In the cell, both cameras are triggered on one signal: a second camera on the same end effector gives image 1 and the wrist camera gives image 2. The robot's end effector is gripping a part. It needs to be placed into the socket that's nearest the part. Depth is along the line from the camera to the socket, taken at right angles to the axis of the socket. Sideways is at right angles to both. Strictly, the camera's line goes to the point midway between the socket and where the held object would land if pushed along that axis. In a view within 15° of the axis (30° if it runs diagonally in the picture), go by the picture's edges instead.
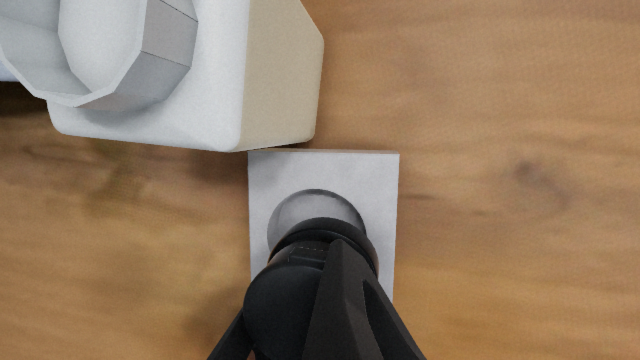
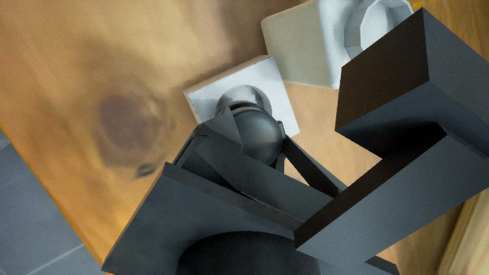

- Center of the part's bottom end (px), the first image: (326, 264)
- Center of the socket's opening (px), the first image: (315, 238)
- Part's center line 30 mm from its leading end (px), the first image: (310, 312)
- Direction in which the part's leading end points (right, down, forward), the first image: [0.19, -0.26, 0.95]
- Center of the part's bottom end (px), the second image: (241, 129)
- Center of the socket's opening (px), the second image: (244, 114)
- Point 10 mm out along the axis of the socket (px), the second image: (248, 117)
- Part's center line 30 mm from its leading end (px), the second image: (251, 142)
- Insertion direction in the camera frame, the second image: [-0.32, -0.23, 0.92]
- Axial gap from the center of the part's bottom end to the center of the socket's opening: 7.8 mm
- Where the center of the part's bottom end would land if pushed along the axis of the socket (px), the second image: (238, 127)
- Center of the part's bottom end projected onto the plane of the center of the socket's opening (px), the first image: (329, 257)
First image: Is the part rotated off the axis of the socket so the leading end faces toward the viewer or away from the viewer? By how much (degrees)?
Toward, 5°
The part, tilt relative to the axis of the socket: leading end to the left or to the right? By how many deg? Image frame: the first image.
Left, 4°
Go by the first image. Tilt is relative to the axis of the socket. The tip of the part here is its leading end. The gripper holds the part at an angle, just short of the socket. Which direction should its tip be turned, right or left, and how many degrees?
Right, 4 degrees
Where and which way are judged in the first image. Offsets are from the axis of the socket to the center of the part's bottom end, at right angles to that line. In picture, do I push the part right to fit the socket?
No
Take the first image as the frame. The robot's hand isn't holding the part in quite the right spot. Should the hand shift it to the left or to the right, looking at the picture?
It should shift it to the left.
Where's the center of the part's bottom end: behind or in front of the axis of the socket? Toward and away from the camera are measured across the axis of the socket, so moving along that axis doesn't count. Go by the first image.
Behind
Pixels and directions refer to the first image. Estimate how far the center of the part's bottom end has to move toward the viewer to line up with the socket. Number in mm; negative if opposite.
4.6
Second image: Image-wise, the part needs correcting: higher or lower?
Higher
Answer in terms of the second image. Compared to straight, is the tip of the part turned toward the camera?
No
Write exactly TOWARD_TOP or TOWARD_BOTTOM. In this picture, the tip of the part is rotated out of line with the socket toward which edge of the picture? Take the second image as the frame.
TOWARD_TOP
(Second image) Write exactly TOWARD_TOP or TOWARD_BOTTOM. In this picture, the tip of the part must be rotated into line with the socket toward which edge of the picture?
TOWARD_BOTTOM
